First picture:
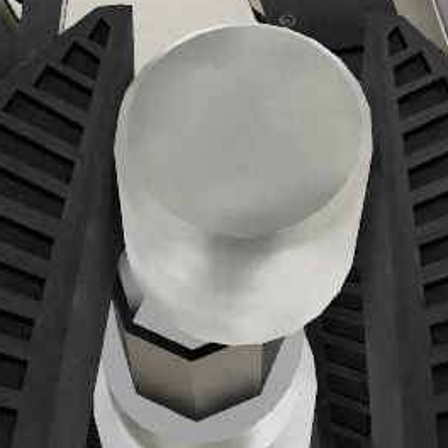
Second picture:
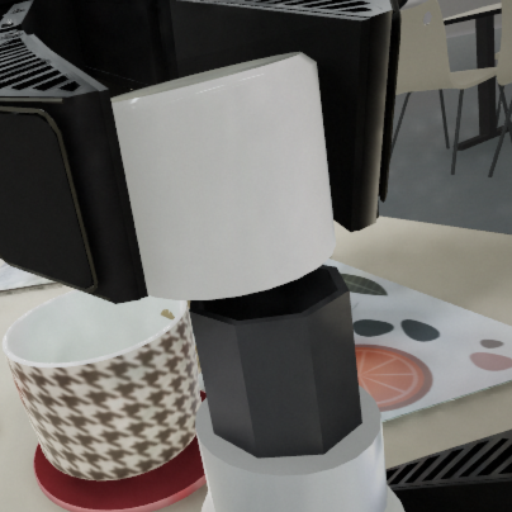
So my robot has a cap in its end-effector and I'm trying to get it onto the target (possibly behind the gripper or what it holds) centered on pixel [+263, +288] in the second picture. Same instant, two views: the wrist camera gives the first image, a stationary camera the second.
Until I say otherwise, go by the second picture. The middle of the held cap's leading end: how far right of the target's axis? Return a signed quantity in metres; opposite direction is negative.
-0.0047

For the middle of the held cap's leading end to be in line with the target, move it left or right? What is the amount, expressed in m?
0.0047 m right

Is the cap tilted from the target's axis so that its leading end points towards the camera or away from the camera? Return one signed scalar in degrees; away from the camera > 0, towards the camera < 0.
1

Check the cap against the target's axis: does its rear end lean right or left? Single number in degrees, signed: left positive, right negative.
0

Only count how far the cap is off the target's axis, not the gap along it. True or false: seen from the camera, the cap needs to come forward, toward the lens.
False
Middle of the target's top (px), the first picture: (199, 264)
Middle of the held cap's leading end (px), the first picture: (242, 226)
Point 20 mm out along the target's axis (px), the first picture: (194, 194)
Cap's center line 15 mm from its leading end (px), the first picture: (243, 169)
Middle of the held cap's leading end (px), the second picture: (226, 255)
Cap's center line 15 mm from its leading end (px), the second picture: (208, 156)
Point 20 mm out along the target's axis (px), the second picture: (244, 164)
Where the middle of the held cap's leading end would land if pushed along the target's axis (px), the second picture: (234, 302)
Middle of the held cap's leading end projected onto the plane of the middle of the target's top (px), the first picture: (242, 252)
